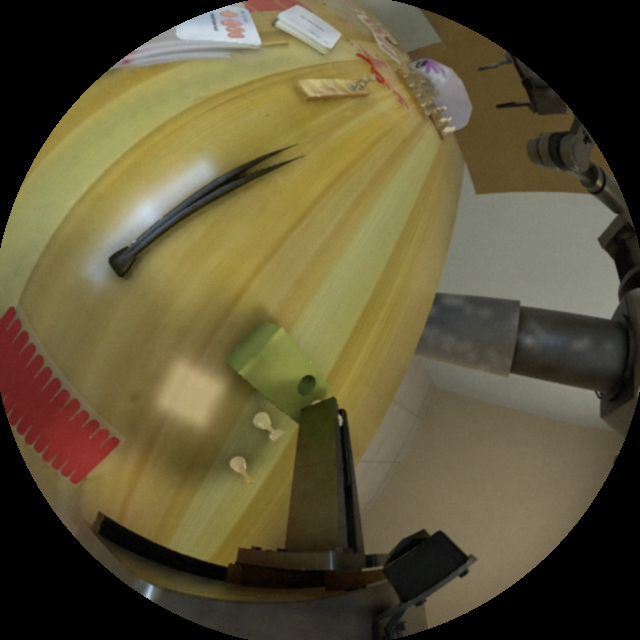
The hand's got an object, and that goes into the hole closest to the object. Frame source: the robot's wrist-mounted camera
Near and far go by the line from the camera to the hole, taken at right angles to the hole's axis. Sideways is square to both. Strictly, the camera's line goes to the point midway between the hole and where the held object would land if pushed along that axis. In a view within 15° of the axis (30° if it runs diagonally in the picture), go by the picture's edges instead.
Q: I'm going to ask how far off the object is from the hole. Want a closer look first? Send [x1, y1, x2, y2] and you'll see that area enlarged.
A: [270, 340, 370, 440]
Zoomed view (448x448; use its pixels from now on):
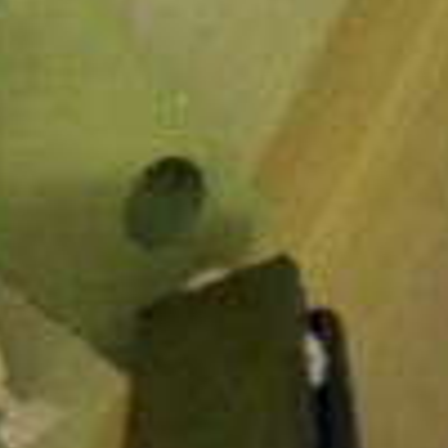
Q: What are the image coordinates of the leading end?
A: (210, 307)
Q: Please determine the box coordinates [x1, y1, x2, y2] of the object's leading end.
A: [175, 269, 244, 344]
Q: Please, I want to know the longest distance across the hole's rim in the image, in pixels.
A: 100 px
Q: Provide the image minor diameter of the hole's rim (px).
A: 73 px
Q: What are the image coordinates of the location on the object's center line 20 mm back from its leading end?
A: (295, 359)
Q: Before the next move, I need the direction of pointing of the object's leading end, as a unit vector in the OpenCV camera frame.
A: [-0.56, -0.04, 0.83]
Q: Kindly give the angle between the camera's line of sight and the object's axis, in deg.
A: 41°
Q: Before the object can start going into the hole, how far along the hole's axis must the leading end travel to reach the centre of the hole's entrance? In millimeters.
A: 3.4 mm
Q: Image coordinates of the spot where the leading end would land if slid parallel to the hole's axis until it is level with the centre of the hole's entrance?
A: (196, 298)
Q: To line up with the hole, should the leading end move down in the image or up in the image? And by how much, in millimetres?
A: up, 9.5 mm
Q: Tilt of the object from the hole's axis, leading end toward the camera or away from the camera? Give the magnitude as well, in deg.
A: away, 8°
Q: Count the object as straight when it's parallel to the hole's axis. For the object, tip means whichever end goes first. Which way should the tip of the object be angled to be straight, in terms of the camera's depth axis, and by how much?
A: Toward the camera, 8°
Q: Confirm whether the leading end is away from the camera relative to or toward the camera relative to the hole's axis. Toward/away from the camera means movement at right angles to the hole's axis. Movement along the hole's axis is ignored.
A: away
